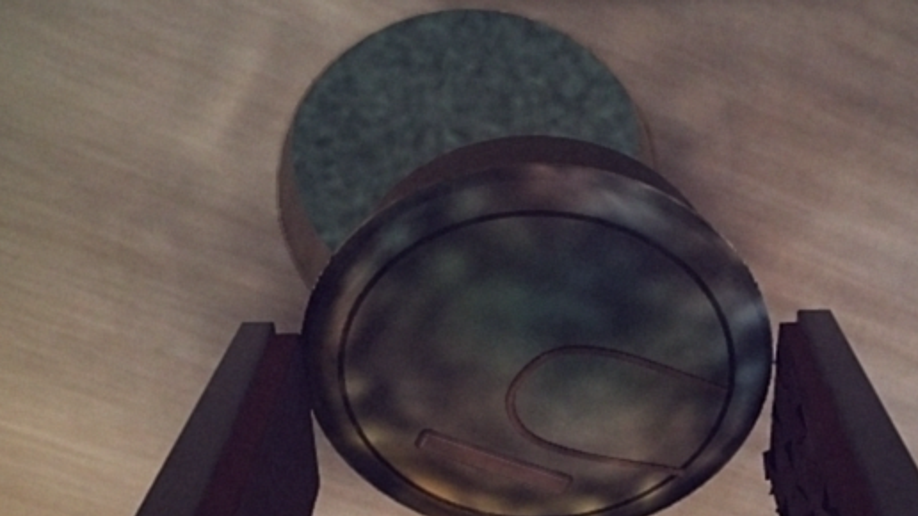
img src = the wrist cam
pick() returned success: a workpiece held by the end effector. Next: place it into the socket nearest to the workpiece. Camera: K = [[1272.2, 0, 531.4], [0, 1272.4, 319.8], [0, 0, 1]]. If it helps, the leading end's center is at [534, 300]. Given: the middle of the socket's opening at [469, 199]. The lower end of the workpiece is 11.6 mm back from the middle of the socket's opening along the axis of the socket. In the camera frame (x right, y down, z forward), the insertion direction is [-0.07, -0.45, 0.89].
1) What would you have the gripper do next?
Swing the workpiece's back end 5° right and 9° closer to the camera, pivoting on its leading end. Shift the workpiece 6.0 mm left and 8.6 mm closer to the camera. Then push it straight in.
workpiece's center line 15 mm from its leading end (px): [533, 384]
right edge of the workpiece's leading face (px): [722, 287]
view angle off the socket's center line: 21°
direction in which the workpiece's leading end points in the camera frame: [0.01, -0.59, 0.81]
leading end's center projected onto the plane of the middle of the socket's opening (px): [527, 259]
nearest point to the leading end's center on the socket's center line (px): [472, 237]
